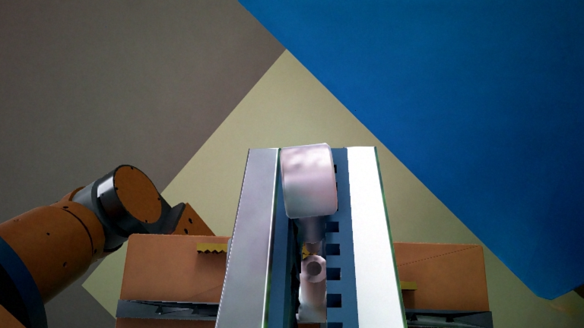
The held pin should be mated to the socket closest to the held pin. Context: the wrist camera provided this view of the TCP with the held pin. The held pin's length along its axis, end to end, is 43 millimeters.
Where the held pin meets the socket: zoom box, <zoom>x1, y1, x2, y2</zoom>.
<zoom>240, 160, 380, 300</zoom>
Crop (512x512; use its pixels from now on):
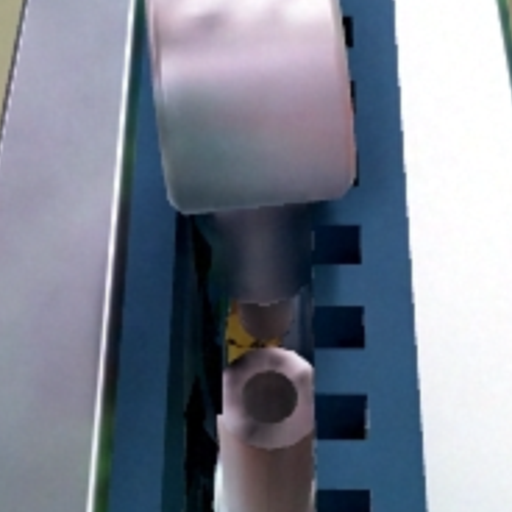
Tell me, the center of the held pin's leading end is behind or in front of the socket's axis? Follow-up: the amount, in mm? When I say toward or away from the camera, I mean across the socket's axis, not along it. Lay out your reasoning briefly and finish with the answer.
Leading end at (265,315), socket at (269,397)
Gap along the axis ≈ 3.0 mm
Pushed straight in, it lands at (263,334)
Its miss has a component of 61.6 px away from the viewer
Scale that way ≈ 15.79 px/mm
Offset = 61.6 / 15.79 = 3.9 mm
Answer: 3.9 mm behind
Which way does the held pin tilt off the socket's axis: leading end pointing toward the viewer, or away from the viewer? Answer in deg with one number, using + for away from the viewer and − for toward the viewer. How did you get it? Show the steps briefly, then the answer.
Leading end at (265,315)
30 mm back along its center line: (252,142)
If it were straight, that would be at (301,61)
The difference has a component of 84.3 px toward the viewer
At about 19.8 px/mm, that's 84.3 / 19.8 = 4.3 mm
Its tail end leans asin(4.3 / 30) = 8° that way, so its leading end points away from the viewer
Answer: +8
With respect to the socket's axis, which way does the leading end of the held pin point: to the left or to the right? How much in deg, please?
3° right
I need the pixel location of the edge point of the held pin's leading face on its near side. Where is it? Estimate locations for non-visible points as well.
(262,342)
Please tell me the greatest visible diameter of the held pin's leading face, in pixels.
55
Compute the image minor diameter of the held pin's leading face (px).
52
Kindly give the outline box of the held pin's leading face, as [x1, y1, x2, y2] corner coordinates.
[238, 289, 293, 342]
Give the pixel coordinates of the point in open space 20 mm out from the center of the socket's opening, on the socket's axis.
(291,262)
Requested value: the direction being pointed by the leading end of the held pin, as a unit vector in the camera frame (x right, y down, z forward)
[0.06, 0.41, 0.91]
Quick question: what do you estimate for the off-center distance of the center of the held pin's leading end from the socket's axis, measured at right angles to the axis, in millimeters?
4.0
